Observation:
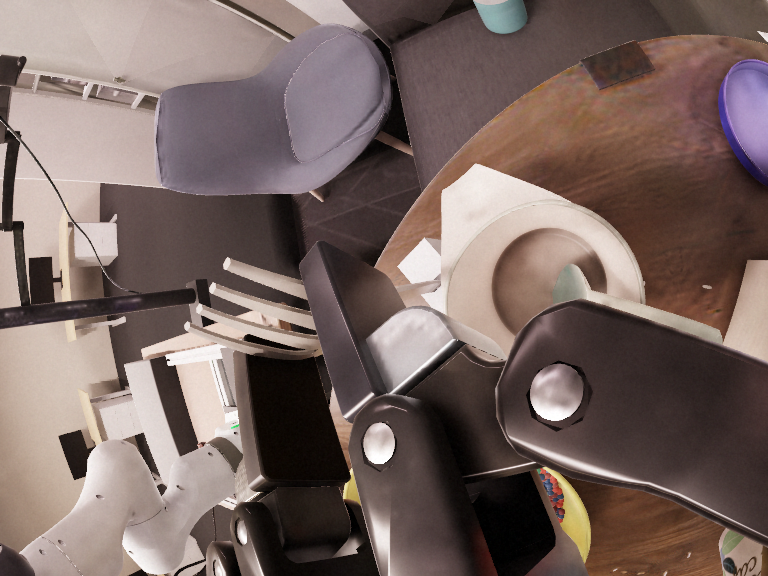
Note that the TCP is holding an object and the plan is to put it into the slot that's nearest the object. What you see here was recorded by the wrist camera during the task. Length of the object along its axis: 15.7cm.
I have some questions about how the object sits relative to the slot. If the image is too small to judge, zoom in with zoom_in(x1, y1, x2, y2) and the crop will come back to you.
zoom_in(380, 230, 480, 330)
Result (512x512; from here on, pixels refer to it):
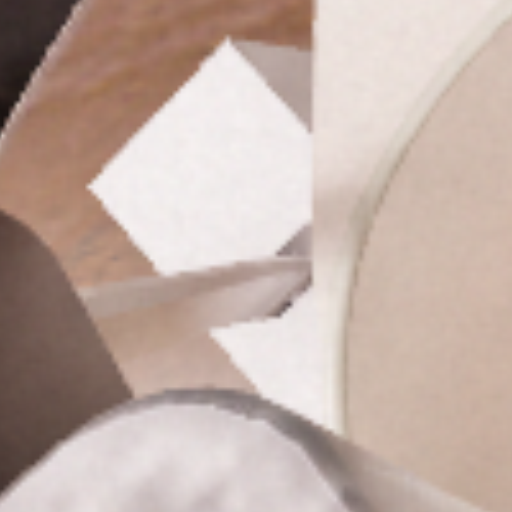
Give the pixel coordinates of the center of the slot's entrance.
[291, 271]
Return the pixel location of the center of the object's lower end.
[284, 288]
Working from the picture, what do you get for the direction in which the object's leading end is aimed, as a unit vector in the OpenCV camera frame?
[0.37, -0.07, 0.93]
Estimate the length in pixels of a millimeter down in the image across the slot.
8.6
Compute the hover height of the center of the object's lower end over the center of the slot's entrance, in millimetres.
3
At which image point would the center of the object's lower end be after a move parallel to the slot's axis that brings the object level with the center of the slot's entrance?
[293, 286]
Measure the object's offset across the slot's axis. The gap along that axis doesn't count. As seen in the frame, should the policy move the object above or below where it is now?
Above
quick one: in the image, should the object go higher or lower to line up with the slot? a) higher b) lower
a
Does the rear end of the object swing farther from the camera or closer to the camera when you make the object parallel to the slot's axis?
Farther
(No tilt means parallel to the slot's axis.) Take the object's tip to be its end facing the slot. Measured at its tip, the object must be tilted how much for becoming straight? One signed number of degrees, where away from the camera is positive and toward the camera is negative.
-8°
